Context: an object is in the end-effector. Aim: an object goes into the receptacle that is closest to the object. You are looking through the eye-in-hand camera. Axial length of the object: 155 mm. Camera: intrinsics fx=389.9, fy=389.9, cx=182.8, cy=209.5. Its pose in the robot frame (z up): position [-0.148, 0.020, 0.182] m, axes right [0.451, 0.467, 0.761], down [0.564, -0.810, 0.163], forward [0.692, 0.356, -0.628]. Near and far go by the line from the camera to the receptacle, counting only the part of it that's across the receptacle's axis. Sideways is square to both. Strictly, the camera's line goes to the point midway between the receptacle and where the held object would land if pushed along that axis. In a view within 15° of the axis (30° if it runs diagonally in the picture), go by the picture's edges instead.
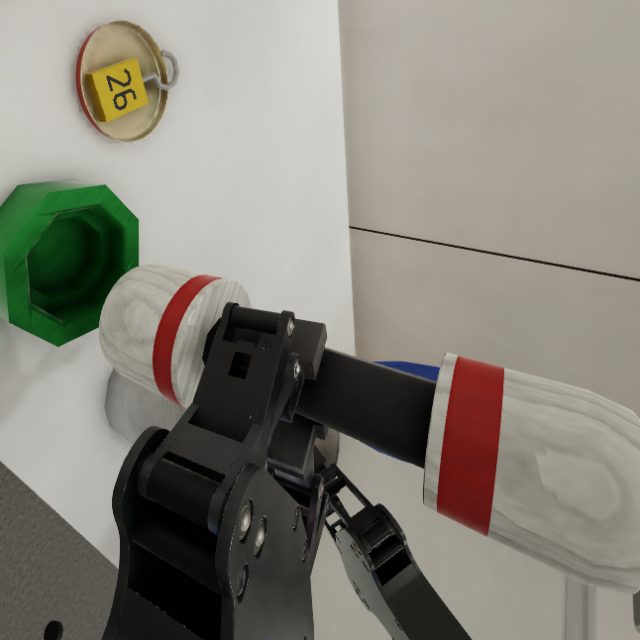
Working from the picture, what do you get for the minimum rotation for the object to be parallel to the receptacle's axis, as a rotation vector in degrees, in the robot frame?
[4, 2, 0]
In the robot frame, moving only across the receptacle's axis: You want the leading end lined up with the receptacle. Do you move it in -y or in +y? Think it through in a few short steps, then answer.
Move down in the image ≈ -10.9 mm, along [0.14, -0.99, 0.00]
Move away from the camera ≈ -19.9 mm, along [0.99, 0.14, 0.00]
y: -10.9 × -0.99 + -19.9 × 0.14 = 8.0 mm
Final answer: +y
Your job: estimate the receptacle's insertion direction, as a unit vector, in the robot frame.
[0.00, 0.00, -1.00]
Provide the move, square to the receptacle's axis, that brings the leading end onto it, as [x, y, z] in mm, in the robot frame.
[-21.3, 8.0, 0.0]
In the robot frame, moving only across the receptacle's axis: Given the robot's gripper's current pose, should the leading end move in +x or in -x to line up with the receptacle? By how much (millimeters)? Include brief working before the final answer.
Move down in the image ≈ -10.9 mm, along [0.14, -0.99, 0.00]
Move away from the camera ≈ -19.9 mm, along [0.99, 0.14, 0.00]
x: -10.9 × 0.14 + -19.9 × 0.99 = -21.2 mm
Final answer: 21.2 mm -x
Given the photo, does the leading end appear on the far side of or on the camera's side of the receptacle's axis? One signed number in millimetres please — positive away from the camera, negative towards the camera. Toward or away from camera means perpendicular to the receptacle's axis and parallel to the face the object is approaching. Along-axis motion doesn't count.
19.9
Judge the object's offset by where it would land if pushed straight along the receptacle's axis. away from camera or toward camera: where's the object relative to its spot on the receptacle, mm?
away from camera, 19.9 mm
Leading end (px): [139, 315]
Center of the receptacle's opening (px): [82, 264]
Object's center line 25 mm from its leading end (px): [179, 330]
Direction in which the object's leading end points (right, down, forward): [-0.77, -0.09, 0.63]
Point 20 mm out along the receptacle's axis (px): [108, 275]
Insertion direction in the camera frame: [-0.76, -0.16, 0.63]
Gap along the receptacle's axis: 29.9 mm
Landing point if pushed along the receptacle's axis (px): [99, 296]
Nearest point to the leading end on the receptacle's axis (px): [123, 281]
